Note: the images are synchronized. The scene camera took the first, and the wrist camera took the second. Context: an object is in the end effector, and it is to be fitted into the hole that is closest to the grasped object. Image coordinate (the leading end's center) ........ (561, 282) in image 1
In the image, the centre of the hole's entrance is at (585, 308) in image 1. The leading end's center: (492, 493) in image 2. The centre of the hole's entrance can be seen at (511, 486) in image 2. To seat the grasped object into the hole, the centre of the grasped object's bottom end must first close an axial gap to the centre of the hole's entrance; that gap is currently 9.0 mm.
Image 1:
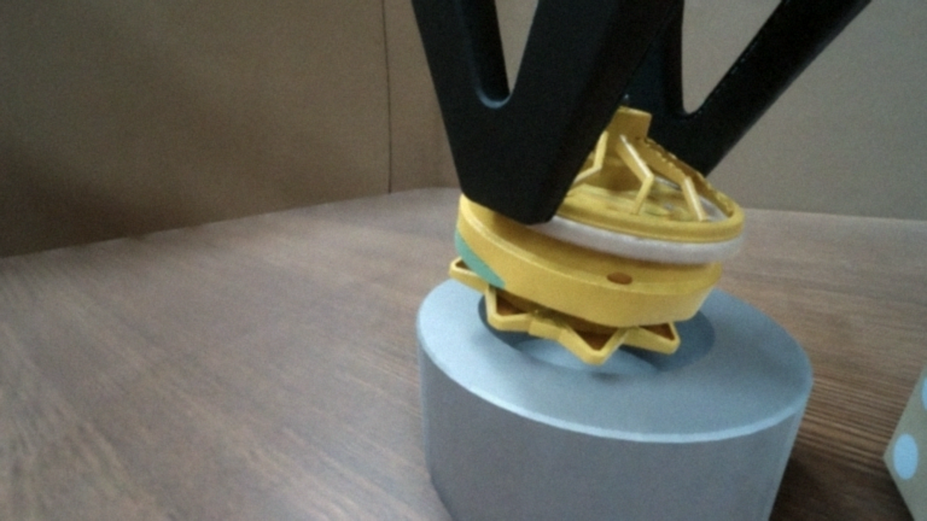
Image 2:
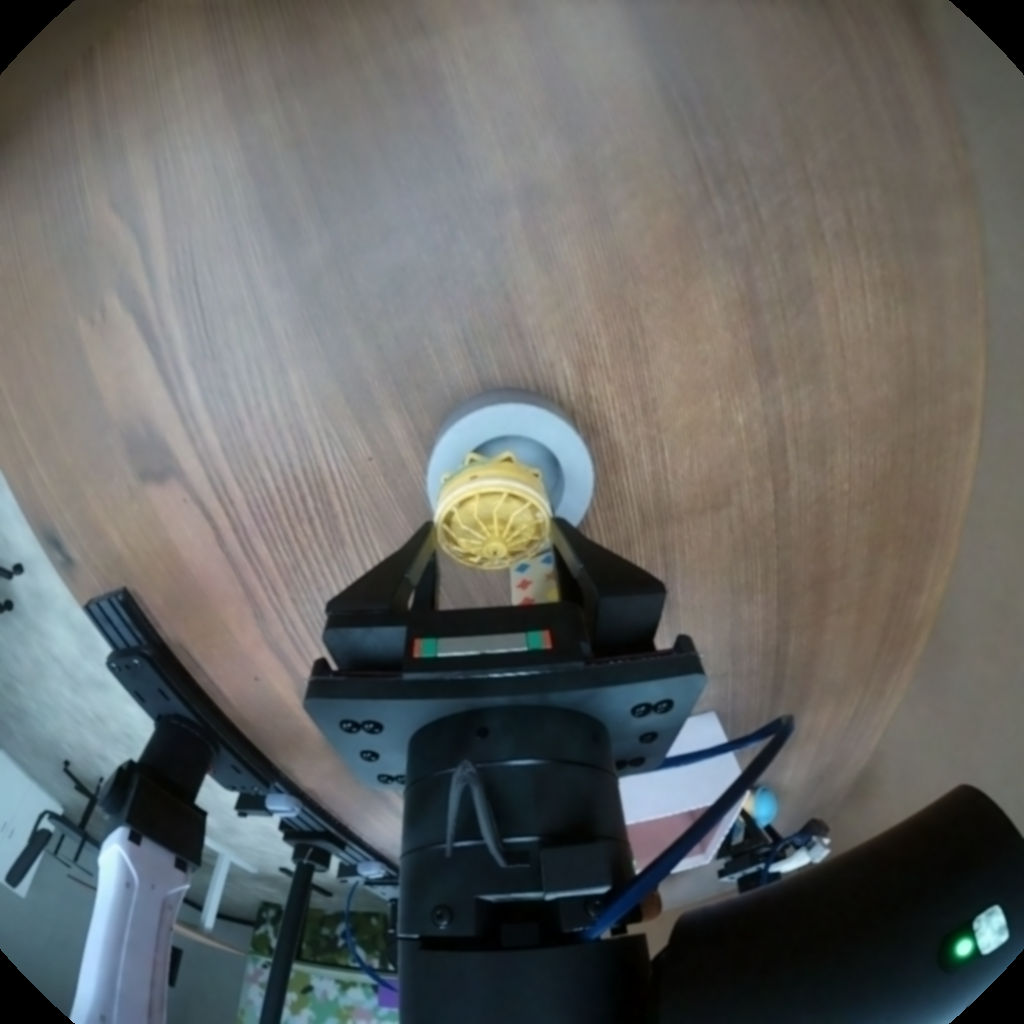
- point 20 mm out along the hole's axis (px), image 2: (513, 505)
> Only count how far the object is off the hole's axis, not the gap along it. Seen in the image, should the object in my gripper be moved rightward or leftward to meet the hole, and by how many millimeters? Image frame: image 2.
Rightward, 9.2 mm
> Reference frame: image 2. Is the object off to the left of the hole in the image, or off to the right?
It's off to the left.
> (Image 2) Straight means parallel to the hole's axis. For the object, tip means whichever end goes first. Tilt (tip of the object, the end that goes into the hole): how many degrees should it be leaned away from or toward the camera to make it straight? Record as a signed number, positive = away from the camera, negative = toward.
15°
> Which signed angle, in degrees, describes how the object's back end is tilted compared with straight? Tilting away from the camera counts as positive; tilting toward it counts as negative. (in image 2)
+15°
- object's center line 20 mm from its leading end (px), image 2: (493, 523)
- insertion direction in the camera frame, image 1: [0.02, 0.95, 0.31]
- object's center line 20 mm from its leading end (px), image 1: (591, 196)
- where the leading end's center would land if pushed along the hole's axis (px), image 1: (559, 319)
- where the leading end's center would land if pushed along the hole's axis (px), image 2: (491, 485)
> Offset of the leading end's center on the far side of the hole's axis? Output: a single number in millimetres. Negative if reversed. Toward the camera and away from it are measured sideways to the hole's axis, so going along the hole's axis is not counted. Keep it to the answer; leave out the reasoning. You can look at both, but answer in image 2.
-1.2
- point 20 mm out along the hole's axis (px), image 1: (593, 227)
